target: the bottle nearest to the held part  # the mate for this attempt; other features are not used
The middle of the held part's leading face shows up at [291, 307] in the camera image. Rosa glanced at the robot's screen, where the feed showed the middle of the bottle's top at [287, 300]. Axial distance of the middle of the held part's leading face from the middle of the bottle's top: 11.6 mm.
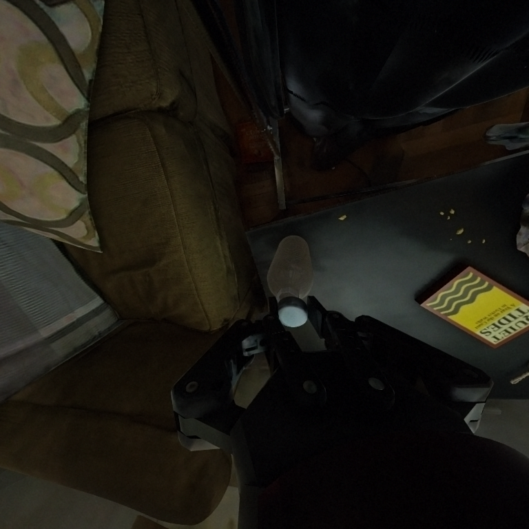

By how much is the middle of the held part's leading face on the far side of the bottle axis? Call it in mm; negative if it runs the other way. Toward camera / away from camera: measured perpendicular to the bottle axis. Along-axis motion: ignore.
-0.6
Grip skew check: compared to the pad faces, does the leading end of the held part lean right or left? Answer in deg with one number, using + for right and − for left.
12
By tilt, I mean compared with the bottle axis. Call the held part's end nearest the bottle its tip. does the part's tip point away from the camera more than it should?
no
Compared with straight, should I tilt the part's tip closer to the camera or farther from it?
Farther from the camera.
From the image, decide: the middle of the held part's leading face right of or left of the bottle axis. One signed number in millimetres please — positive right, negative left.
5.4
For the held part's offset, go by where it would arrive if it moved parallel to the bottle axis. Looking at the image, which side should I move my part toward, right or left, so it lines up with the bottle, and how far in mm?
Left, 5.4 mm
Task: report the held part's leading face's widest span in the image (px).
30
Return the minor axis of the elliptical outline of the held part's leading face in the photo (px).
21
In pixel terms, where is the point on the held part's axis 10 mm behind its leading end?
[291, 314]
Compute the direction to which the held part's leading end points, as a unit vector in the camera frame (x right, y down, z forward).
[0.17, -0.51, 0.85]
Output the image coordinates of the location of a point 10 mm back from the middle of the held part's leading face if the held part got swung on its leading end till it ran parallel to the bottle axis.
[291, 313]
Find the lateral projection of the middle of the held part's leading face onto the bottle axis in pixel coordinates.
[286, 307]
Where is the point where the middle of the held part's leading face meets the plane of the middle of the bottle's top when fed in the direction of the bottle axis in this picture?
[292, 300]
